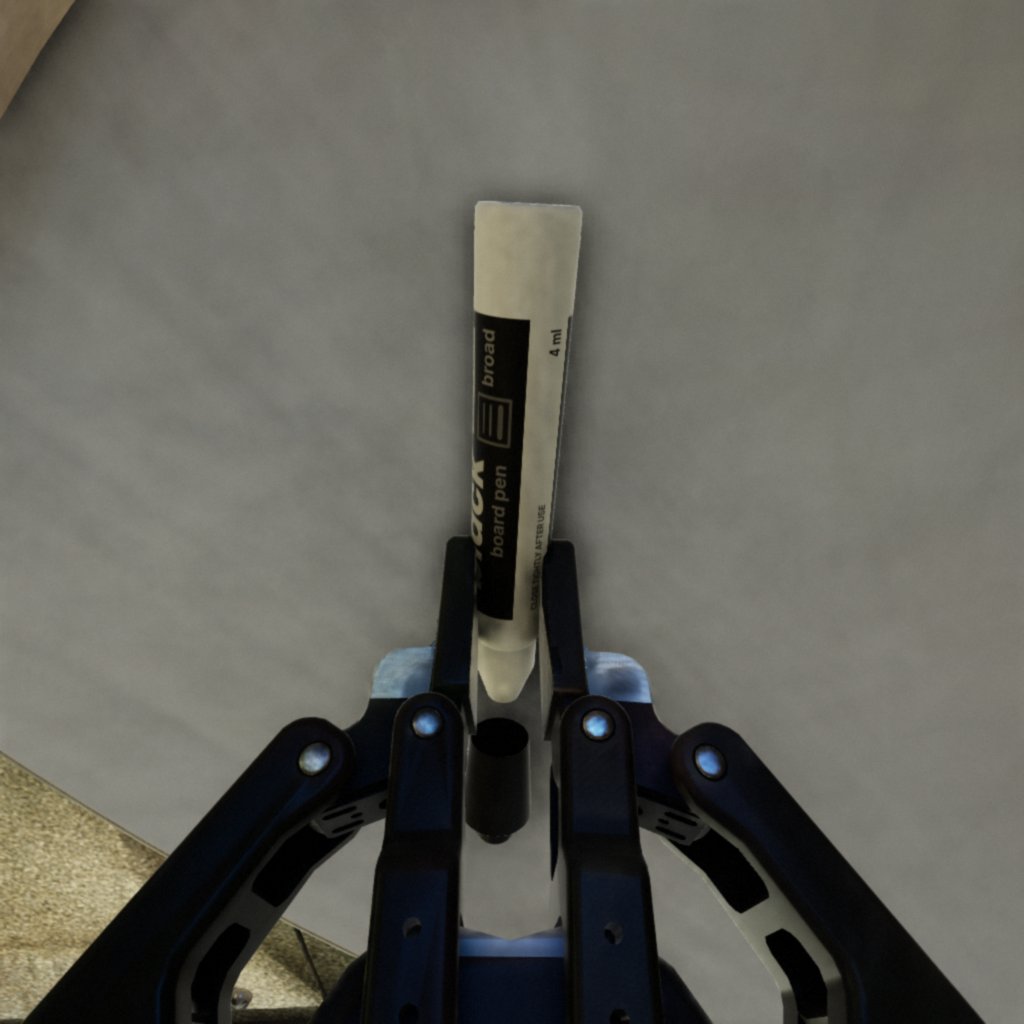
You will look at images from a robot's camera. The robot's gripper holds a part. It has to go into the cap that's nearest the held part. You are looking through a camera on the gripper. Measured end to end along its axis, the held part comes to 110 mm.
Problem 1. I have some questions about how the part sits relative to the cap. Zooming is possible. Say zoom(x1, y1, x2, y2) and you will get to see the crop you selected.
zoom(340, 510, 700, 870)
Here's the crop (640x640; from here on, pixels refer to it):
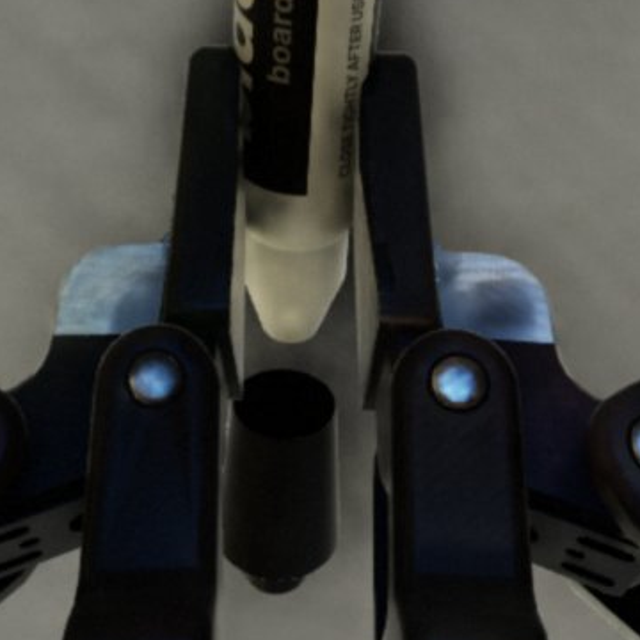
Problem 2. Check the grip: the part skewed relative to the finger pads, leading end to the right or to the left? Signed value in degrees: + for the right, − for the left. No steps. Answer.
-1
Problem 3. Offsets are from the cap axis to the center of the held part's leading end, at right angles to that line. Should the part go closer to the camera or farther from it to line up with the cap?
Closer
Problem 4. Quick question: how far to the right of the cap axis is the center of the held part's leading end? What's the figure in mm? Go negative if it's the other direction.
0.3
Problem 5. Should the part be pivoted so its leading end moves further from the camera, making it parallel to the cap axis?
no
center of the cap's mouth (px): [283, 404]
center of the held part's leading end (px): [290, 322]
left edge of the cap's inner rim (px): [232, 401]
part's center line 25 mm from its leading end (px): [297, 177]
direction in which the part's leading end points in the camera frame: [-0.05, 0.89, 0.46]
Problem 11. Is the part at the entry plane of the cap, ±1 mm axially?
no
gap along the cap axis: 10.8 mm
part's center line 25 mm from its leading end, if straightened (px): [298, 165]
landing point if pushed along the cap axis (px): [286, 385]
